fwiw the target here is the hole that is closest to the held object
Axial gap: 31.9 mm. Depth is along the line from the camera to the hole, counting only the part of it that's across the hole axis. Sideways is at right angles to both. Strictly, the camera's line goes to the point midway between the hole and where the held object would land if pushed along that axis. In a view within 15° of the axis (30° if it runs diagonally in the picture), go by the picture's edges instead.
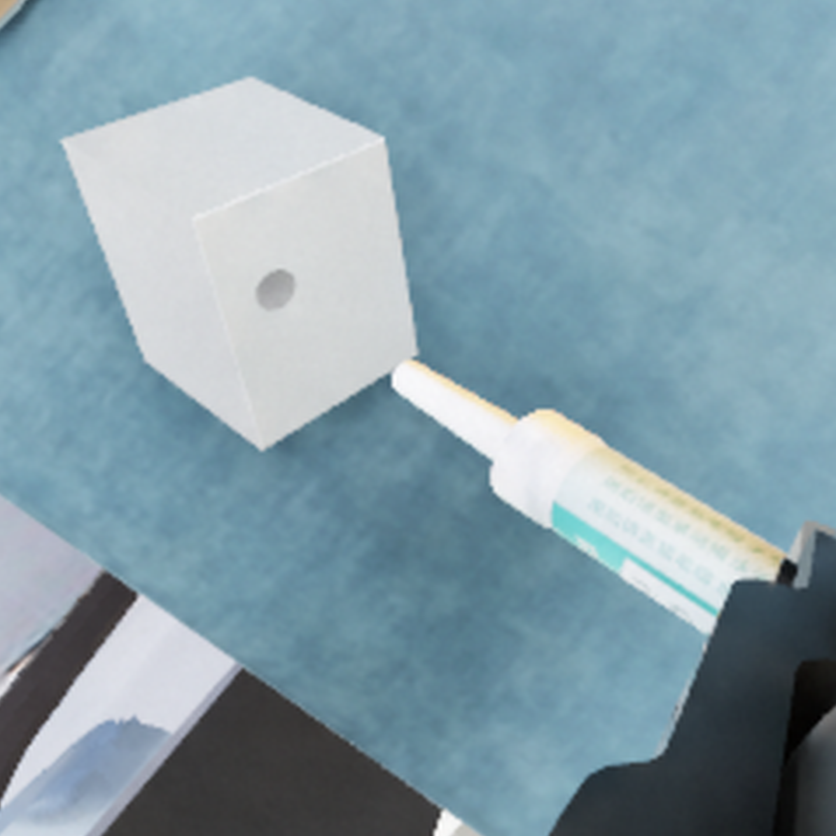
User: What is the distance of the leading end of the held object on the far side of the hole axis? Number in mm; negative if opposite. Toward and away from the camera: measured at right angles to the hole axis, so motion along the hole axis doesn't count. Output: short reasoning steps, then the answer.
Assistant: Leading end at (405, 375), hole at (276, 290)
Gap along the axis ≈ 31.9 mm
Pushed straight in, it lands at (295, 307)
Its miss has a component of 25.9 px farther from the camera
Scale that way ≈ 4.12 px/mm
Offset = 25.9 / 4.12 = 6.3 mm
Final answer: 6.3
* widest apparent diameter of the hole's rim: 45 px
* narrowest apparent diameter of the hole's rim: 35 px
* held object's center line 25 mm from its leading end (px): (504, 439)
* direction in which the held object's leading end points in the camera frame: [-0.78, -0.39, 0.50]
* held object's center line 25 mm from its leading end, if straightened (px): (506, 438)
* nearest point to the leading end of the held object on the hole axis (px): (387, 359)
